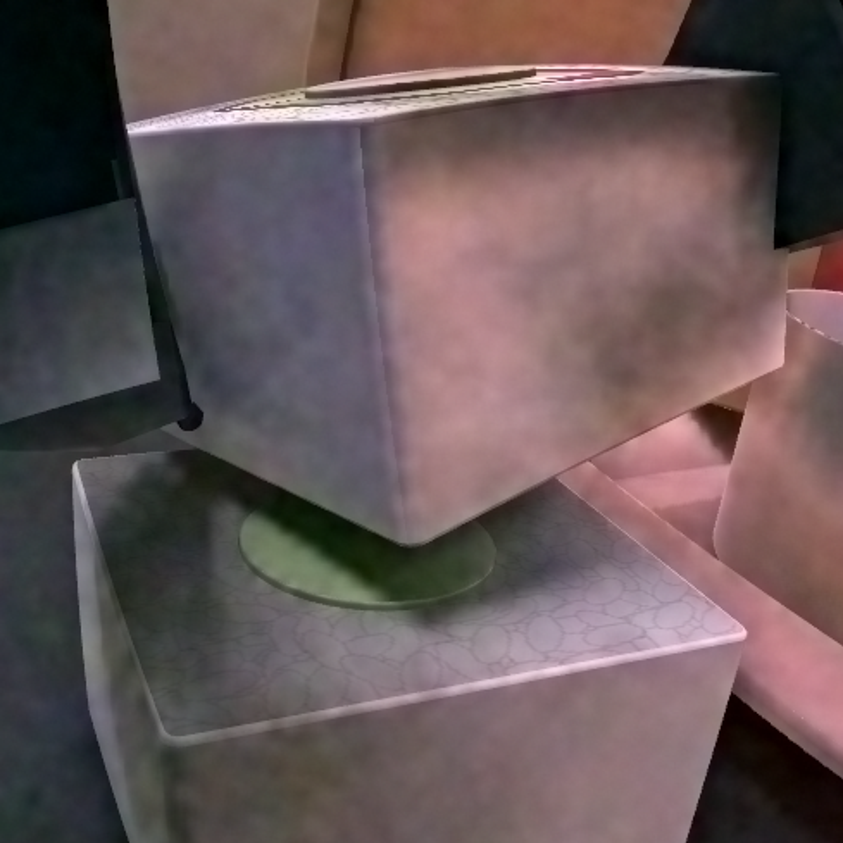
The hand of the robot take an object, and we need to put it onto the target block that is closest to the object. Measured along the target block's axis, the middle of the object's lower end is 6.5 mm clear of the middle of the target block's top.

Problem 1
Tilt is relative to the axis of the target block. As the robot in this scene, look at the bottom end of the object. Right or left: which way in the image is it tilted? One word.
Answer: right

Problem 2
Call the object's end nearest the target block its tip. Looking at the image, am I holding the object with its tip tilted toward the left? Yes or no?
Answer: No

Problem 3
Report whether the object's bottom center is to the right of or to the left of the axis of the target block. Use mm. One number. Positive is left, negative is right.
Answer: -3.6

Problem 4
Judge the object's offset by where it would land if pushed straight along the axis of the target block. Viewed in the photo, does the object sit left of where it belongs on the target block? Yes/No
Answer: No

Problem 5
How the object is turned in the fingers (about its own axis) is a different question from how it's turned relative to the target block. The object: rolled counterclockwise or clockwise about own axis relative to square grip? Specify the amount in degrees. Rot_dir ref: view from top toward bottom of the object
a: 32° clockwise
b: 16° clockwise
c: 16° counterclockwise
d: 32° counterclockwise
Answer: c

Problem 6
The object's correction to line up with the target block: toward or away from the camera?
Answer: Toward

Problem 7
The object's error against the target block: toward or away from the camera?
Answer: Away

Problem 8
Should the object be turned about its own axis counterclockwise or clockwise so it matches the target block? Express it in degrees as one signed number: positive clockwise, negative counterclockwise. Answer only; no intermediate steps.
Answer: 15

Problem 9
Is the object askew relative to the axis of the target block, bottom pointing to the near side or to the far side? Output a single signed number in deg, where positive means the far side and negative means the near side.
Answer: 3
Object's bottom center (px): (445, 389)
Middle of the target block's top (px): (378, 527)
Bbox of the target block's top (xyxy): [68, 422, 761, 736]
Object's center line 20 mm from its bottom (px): (423, 128)
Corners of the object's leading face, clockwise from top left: (128, 422), (464, 297), (788, 374), (412, 564)
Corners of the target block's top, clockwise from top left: (68, 451), (498, 422), (761, 626), (159, 736)
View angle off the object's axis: 70°
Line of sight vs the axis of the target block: 65°
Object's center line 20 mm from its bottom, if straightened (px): (489, 129)
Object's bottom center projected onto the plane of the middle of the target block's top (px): (433, 468)
